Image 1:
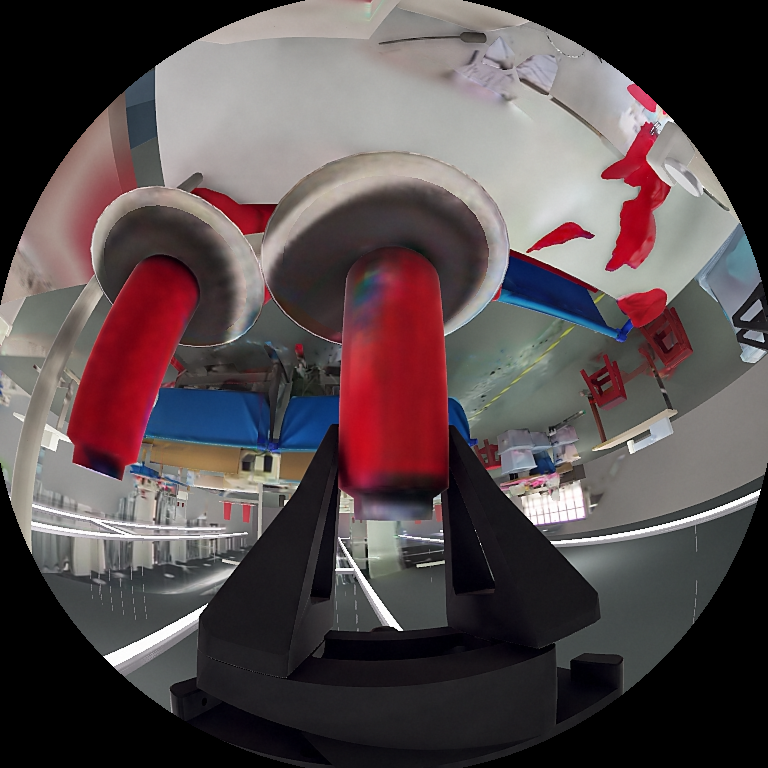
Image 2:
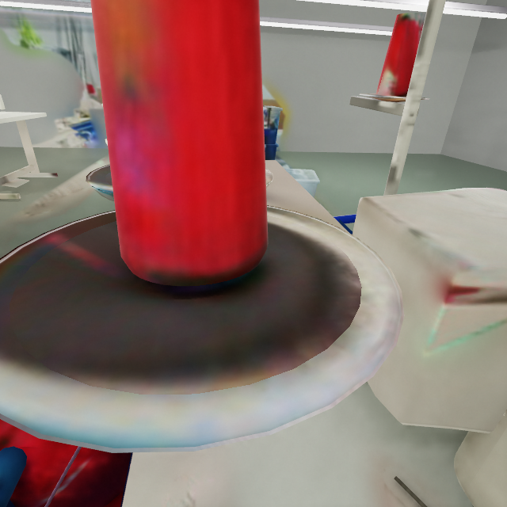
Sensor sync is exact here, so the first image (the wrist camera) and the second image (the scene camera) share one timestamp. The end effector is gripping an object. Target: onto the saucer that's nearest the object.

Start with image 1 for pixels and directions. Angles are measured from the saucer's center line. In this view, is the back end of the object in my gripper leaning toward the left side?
Yes
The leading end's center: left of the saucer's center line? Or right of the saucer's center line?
Right
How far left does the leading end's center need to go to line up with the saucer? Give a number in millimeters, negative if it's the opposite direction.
2.3
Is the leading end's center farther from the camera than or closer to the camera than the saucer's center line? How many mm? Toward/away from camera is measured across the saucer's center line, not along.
Farther, 1.5 mm
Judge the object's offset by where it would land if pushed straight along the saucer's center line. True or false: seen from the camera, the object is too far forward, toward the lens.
False
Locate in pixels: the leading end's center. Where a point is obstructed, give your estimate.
x=392, y=281
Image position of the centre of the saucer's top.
x=387, y=274
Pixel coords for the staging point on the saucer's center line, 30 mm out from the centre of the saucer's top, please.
x=391, y=315
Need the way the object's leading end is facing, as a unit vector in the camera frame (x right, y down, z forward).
[0.01, -0.88, 0.48]
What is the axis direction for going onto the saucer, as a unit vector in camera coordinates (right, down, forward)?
[-0.05, -0.87, 0.48]
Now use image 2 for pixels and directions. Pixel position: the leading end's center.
x=197, y=253
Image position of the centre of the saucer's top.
x=200, y=260
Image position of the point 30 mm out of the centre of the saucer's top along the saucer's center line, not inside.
x=196, y=174
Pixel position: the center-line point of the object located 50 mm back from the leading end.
x=184, y=84
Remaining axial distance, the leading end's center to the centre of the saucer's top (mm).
4.3 mm
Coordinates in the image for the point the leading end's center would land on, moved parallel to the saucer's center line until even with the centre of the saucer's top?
x=198, y=264
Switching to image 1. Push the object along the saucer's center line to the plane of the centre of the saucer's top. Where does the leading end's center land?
x=392, y=276
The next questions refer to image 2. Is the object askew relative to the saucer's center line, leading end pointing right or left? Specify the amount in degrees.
Right, 1°
